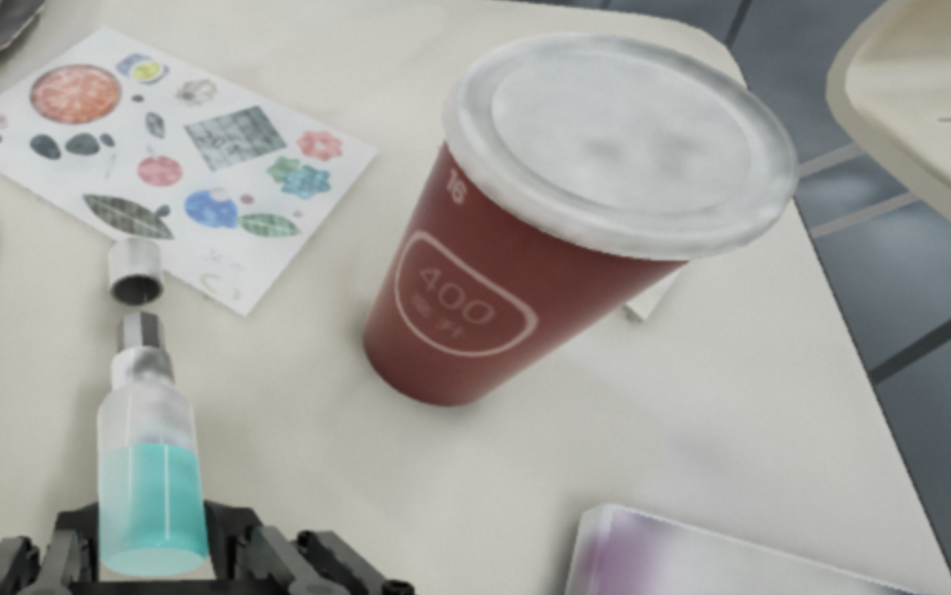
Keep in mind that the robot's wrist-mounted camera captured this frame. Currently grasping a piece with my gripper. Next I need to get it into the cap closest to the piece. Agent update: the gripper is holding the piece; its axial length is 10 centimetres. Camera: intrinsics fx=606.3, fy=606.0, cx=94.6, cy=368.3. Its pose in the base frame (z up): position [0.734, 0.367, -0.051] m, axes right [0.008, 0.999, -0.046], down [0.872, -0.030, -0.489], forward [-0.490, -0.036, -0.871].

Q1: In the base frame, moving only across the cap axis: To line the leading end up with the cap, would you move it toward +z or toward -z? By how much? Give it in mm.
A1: -z, 13.0 mm

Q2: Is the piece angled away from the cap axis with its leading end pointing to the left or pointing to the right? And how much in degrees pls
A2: 0°

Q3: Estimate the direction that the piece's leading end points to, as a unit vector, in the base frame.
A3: [-1.00, 0.00, -0.08]

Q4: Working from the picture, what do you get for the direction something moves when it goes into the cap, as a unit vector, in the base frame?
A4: [-1.00, 0.00, 0.00]

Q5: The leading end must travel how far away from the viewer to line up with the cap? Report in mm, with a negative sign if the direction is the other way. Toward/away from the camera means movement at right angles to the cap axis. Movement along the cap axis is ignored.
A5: 13.0

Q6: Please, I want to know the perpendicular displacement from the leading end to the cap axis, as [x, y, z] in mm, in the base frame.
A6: [0.0, 0.0, -13.0]

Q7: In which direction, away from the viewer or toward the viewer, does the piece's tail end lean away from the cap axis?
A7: Toward

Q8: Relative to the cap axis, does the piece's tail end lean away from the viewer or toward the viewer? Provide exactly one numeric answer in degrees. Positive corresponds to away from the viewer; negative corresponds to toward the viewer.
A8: -5
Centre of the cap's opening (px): x=136, y=290
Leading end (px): x=139, y=325
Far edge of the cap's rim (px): x=137, y=304
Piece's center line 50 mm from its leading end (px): x=146, y=430
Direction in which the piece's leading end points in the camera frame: [-0.01, -0.83, 0.56]
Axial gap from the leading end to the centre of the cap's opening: 28.2 mm
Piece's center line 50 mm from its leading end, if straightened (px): x=145, y=434
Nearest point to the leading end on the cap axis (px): x=139, y=342
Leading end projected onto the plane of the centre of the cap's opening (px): x=137, y=273
